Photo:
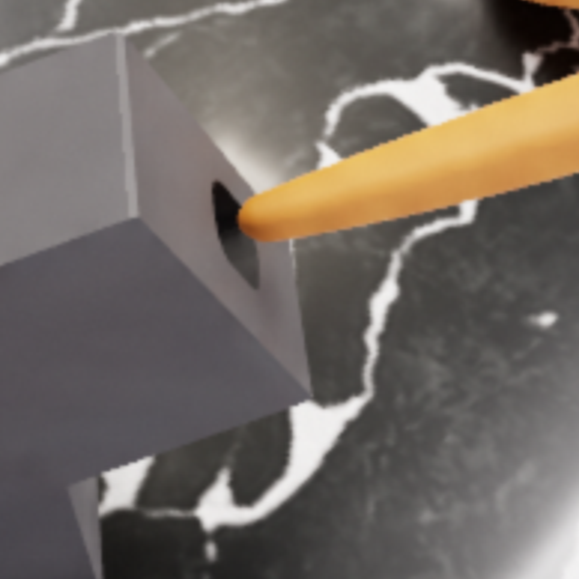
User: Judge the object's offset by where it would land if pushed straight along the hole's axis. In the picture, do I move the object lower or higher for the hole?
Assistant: Move it lower in the picture.
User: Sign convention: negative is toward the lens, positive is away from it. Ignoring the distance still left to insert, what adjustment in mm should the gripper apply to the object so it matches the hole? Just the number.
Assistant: 1
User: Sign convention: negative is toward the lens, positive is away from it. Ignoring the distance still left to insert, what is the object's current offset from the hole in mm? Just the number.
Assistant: -1
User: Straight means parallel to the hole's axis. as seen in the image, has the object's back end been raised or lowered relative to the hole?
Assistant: it's been lowered.
